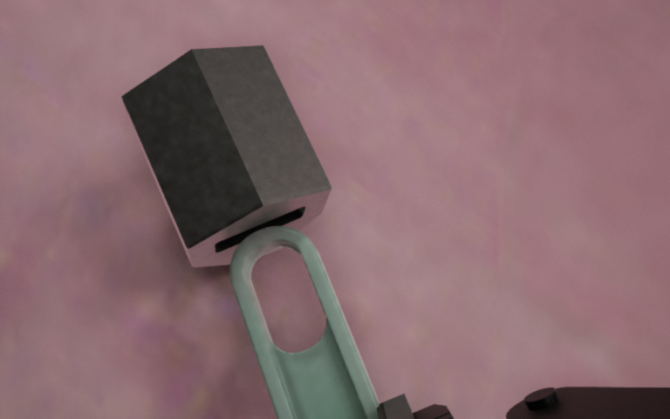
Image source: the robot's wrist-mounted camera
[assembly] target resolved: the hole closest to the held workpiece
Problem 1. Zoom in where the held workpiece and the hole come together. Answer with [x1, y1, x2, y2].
[180, 119, 480, 419]
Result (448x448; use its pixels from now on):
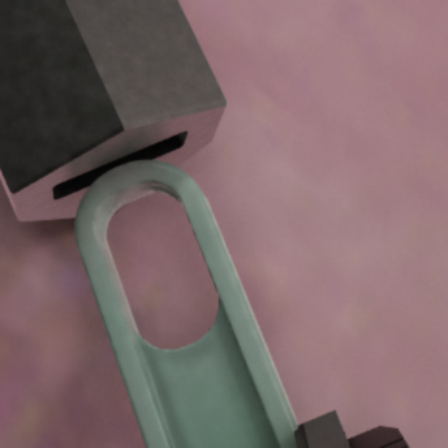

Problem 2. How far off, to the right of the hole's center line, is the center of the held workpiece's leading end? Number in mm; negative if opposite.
0.1

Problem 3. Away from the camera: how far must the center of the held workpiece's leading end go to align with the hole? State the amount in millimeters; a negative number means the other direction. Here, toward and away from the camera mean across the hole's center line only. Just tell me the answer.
-0.8

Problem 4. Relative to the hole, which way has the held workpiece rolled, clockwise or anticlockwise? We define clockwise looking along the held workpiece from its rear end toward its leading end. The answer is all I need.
anticlockwise

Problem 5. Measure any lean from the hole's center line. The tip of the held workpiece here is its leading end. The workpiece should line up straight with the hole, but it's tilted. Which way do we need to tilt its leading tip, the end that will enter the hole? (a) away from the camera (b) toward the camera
b

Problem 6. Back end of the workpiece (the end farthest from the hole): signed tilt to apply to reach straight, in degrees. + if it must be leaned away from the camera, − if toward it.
4°

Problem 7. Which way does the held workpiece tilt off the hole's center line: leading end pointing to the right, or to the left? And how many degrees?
right, 4°

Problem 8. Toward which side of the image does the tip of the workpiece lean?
Right

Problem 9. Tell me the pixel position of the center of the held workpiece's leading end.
(123, 170)

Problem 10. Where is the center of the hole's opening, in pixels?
(120, 165)

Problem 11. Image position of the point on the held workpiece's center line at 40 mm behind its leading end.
(215, 415)

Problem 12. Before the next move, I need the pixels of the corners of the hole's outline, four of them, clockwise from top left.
(52, 186), (188, 129), (183, 146), (54, 201)

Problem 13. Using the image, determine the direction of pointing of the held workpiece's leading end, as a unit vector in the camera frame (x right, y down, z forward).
[-0.36, -0.89, 0.28]

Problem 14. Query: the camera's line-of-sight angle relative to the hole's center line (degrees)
77°

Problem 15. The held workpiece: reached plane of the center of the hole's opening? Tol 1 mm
yes

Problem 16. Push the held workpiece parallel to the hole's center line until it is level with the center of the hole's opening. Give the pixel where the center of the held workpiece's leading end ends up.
(121, 166)

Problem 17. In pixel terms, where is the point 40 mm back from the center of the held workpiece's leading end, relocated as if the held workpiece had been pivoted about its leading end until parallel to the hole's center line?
(232, 408)
